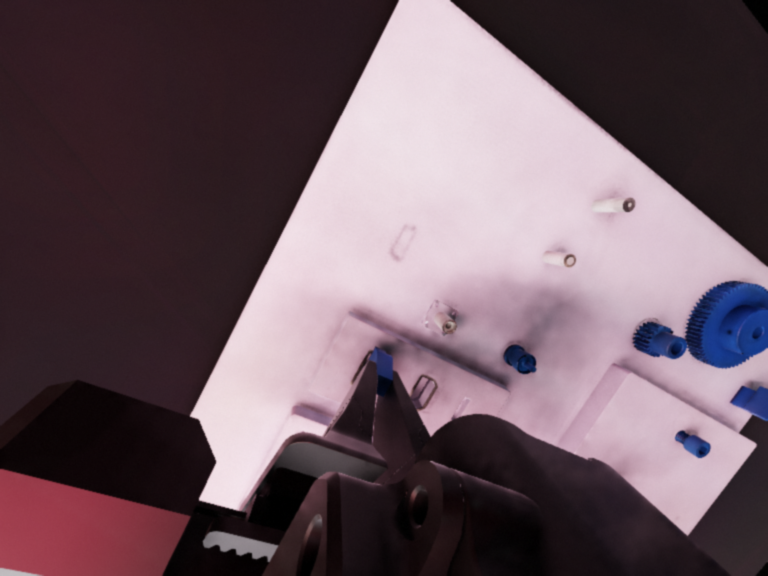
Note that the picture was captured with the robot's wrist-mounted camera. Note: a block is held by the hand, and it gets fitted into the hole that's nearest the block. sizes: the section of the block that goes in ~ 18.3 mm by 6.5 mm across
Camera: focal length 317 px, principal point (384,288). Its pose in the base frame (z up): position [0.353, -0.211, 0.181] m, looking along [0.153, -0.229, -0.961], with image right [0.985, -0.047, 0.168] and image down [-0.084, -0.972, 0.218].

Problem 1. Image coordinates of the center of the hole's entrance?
(368,370)

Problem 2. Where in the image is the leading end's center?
(372,362)

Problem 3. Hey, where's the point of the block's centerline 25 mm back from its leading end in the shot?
(379,384)

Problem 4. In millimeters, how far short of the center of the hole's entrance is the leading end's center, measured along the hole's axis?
1 mm

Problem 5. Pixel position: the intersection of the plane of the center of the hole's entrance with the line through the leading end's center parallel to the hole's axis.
(372,361)

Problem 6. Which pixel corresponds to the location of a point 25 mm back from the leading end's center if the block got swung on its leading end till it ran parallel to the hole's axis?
(379,384)

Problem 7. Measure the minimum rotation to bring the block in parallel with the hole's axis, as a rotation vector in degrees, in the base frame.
[1, 0, 0]

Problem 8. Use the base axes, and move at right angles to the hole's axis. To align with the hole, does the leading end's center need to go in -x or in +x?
-x

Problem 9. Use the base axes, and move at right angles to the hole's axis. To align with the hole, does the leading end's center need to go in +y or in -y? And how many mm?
-y, 5 mm

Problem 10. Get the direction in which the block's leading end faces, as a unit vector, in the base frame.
[0.00, -0.01, -1.00]

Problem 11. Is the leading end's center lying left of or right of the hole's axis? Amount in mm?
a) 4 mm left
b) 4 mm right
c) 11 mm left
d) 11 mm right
b

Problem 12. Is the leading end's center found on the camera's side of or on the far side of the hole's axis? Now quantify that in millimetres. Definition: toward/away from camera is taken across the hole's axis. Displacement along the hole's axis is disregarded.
Camera's side, 4 mm

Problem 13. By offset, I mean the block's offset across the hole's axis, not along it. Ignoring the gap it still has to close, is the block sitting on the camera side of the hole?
Yes
